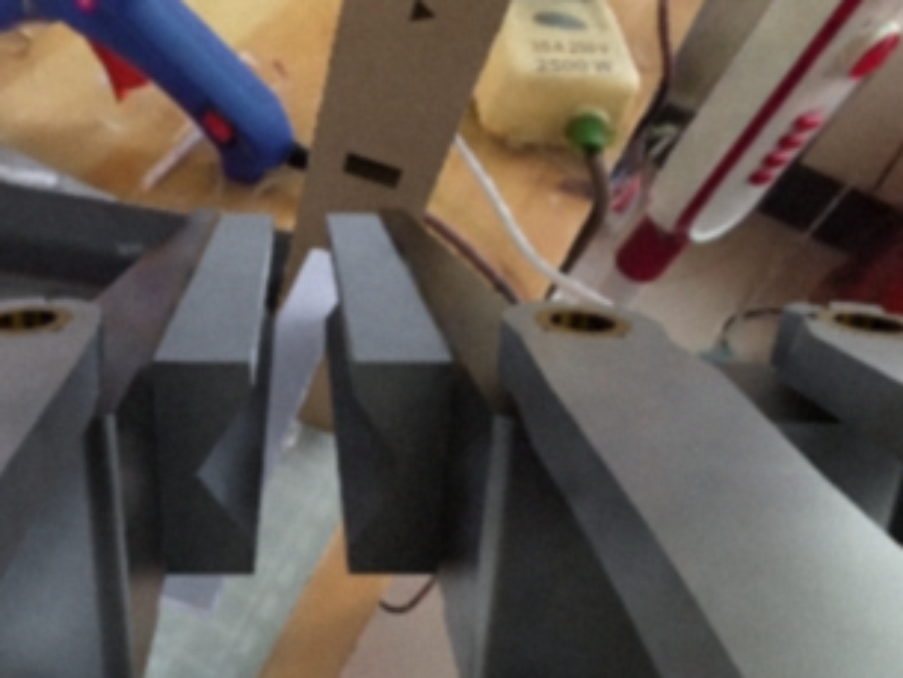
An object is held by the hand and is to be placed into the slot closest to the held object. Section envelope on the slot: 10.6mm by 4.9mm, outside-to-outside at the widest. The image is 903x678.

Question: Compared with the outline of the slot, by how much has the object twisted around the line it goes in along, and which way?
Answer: Anticlockwise, 9°.
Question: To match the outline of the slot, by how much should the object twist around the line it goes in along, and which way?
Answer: Clockwise, 9°.
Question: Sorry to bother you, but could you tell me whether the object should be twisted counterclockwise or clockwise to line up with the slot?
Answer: Clockwise
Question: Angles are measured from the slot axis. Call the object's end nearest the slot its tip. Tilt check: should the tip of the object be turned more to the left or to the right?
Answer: left
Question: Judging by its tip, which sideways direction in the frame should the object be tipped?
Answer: Left
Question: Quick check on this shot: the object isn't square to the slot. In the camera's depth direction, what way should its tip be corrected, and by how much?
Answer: Toward the camera, 7°
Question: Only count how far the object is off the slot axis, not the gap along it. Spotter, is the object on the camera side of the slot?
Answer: No
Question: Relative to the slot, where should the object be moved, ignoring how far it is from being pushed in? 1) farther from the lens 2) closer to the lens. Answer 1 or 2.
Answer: 2
